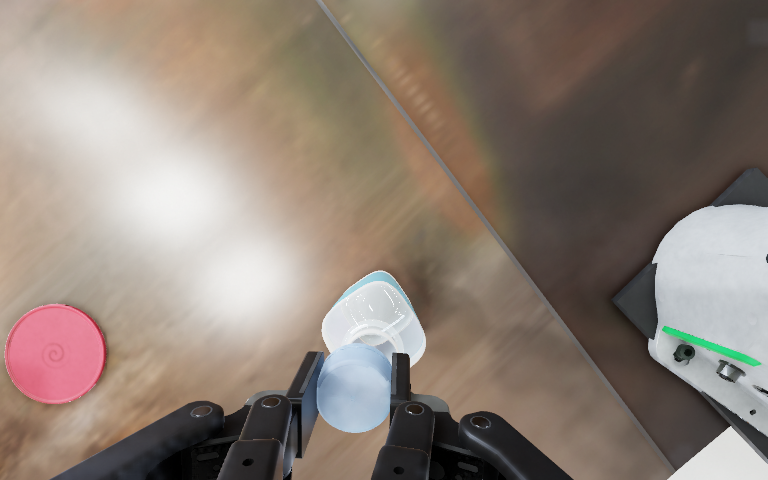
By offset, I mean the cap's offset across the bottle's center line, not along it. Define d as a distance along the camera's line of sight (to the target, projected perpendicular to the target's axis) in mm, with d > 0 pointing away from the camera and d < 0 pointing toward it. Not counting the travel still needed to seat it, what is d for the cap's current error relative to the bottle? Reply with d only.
2.3

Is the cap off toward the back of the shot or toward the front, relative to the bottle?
Toward the back

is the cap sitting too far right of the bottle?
no

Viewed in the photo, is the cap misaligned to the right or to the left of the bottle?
Left

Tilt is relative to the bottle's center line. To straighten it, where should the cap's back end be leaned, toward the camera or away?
It should be leaned toward the camera.
